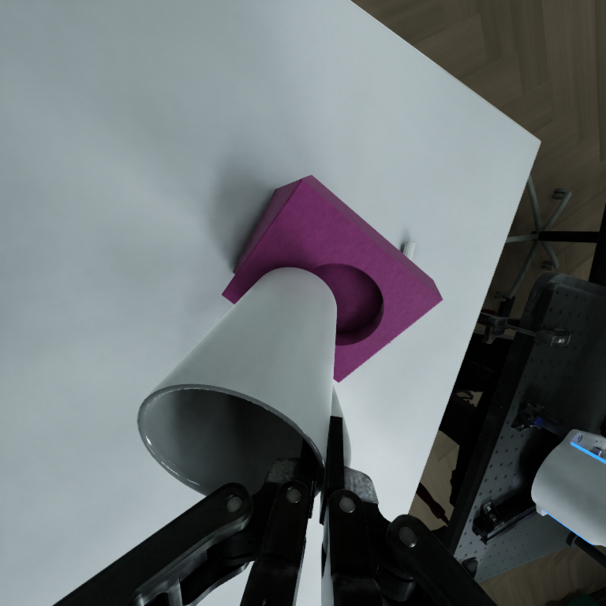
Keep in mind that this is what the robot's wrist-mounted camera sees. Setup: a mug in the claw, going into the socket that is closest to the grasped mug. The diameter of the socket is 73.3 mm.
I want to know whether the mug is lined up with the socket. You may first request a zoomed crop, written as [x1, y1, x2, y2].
[160, 200, 470, 510]
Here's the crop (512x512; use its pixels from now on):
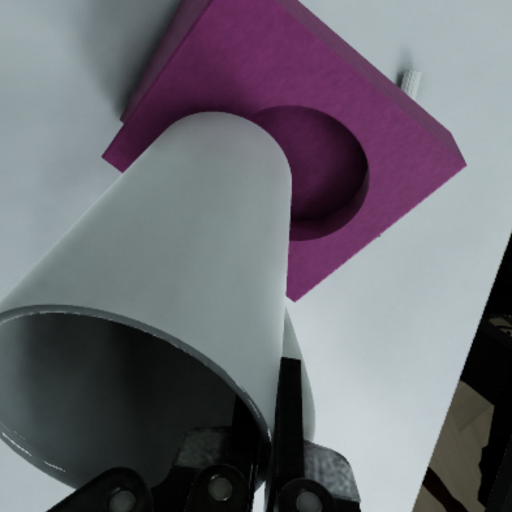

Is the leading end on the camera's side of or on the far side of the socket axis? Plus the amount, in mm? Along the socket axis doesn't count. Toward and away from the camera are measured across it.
10.7 mm to the far side

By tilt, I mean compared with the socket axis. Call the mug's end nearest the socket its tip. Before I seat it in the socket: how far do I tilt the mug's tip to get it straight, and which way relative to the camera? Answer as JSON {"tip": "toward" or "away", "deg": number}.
{"tip": "away", "deg": 2}

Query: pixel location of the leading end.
(220, 177)

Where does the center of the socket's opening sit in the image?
(290, 177)

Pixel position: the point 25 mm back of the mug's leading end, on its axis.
(207, 206)

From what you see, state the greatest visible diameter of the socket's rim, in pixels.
153

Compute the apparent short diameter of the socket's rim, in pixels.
134

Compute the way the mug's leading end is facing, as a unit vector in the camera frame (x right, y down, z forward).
[0.20, -0.49, 0.85]

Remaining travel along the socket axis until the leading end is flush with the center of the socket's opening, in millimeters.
4.5 mm

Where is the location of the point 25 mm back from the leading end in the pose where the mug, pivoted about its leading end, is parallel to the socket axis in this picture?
(207, 204)

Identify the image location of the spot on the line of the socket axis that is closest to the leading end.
(289, 182)

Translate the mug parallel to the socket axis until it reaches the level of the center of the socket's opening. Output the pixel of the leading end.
(222, 173)
